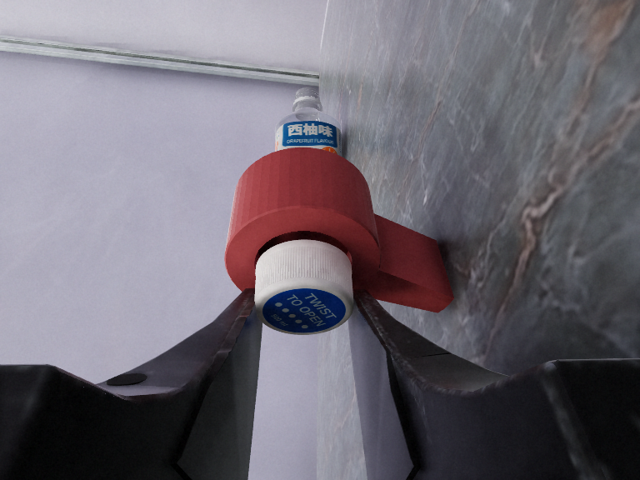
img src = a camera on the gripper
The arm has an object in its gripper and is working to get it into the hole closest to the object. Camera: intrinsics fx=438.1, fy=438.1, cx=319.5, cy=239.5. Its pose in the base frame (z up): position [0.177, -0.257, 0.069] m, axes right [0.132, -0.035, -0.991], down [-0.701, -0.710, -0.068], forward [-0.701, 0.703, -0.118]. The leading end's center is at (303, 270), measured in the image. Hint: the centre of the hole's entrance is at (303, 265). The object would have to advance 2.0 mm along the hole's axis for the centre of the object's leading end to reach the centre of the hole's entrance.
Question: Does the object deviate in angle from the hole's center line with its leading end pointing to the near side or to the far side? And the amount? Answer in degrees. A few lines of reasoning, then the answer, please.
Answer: If it were straight, the object would be seen about 49° from end-on
It's seen about 53° from end-on
Its rear end leans 53 - 49 = 4° to the far side, so its leading end points to the near side
Answer: near side, 4 degrees

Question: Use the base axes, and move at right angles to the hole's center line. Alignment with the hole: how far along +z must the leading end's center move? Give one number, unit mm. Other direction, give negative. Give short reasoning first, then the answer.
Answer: Move right ≈ -0.1 mm, along [0.11, 0.00, -0.99]
Move to the far side ≈ 0.1 mm, along [-0.99, 0.00, -0.11]
z: -0.1 × -0.99 + 0.1 × -0.11 = 0.1 mm
Answer: 0.1

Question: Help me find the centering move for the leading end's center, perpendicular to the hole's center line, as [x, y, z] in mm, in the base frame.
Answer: [-0.1, 0.0, 0.1]

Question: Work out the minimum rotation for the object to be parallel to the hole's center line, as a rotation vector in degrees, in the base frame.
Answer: [0, 0, 4]

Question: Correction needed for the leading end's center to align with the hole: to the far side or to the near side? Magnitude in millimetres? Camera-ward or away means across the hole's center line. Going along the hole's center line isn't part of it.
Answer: far side, 0.1 mm
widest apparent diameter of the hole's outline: 98 px
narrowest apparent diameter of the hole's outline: 65 px
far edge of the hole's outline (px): (303, 295)
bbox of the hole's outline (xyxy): [254, 231, 352, 295]
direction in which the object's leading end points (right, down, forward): [-0.03, -0.76, 0.65]
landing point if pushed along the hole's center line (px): (303, 265)
